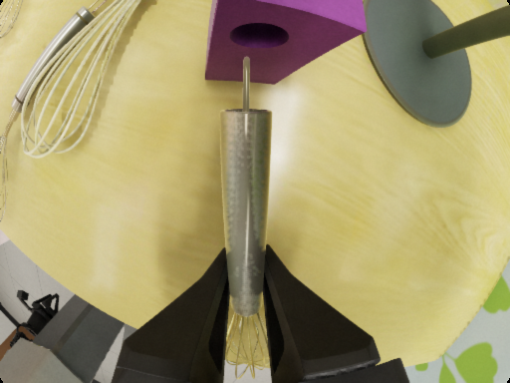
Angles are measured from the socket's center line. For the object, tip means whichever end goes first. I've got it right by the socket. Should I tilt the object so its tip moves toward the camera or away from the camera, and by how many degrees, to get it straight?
Tip away from the camera, 11°
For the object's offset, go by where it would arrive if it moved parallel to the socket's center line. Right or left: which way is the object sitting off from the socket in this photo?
left
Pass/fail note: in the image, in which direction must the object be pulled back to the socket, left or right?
Right
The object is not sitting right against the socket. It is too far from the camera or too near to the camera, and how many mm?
Too near to the camera, by 3.0 mm.
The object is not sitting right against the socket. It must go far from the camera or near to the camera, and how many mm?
Far from the camera, by 3.0 mm.
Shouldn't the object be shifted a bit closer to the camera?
No
